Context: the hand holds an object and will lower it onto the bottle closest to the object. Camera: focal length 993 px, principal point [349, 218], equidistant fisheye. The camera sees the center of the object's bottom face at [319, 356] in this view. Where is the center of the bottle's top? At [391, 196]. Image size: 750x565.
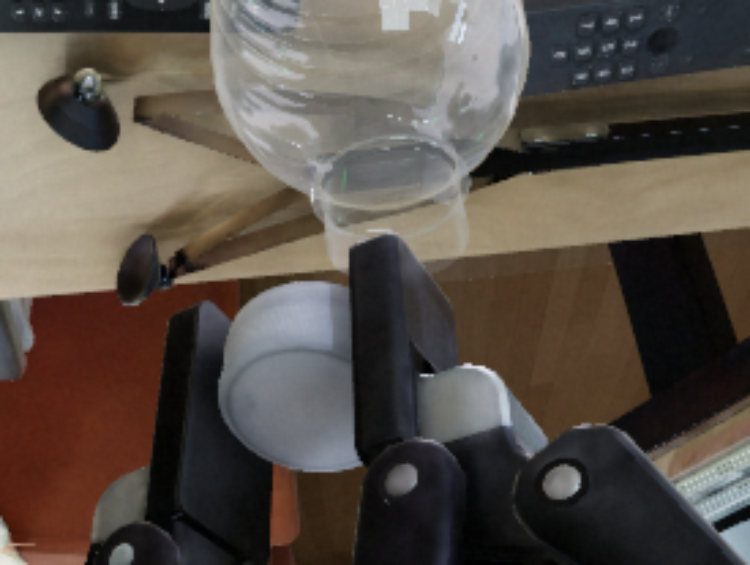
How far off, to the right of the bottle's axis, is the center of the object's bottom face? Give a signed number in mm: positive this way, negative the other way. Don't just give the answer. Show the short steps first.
Leading end at [319, 356], bottle at [391, 196]
Gap along the axis ≈ 30.4 mm
Pushed straight on, it lands at [307, 199]
Its miss has a component of 83.9 px left
Scale that way ≈ 5.91 px/mm
Offset = 83.9 / 5.91 = 14.2 mm
Answer: -14.2
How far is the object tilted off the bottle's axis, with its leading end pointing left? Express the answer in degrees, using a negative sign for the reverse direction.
-9
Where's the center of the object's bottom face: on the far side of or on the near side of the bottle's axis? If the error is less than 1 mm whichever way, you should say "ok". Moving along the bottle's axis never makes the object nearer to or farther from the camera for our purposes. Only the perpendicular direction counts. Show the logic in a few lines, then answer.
Leading end at [319, 356], bottle at [391, 196]
Gap along the axis ≈ 30.4 mm
Pushed straight on, it lands at [307, 199]
Its miss has a component of 6.2 px to the near side
Scale that way ≈ 3.7 px/mm
Offset = 6.2 / 3.7 = 1.7 mm
Answer: near side
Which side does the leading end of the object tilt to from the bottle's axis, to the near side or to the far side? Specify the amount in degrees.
21° to the far side
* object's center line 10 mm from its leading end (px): [311, 401]
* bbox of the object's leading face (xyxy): [228, 280, 413, 423]
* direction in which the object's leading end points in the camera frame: [0.10, -0.54, 0.84]
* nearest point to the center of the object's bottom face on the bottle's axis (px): [413, 351]
